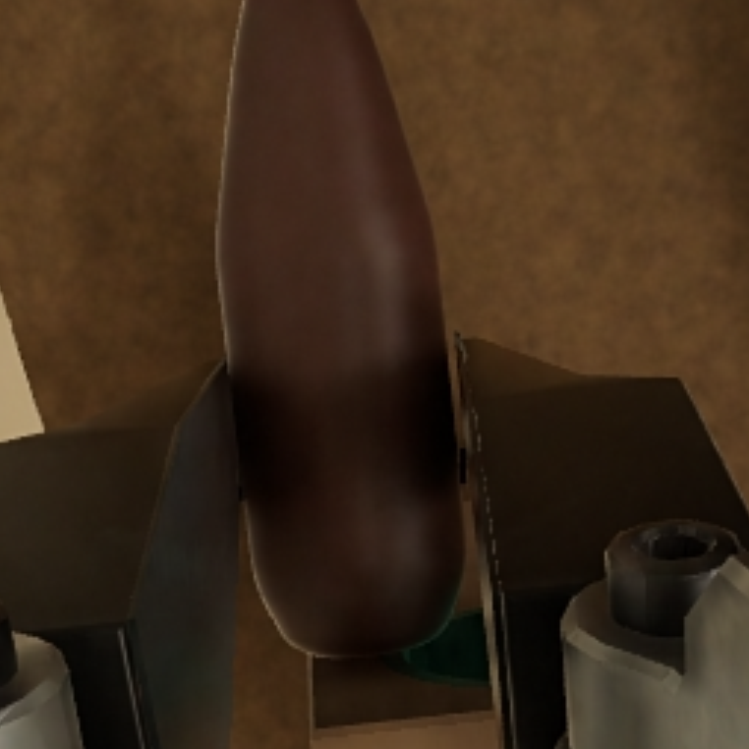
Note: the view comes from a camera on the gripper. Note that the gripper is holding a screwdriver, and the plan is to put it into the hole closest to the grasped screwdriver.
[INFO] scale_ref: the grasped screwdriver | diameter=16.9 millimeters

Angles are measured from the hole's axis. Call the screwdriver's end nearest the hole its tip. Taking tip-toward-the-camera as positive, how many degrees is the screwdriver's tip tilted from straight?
3 degrees
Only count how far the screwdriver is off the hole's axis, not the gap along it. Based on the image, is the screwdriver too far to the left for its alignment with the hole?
Yes
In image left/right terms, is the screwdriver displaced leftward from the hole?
Yes
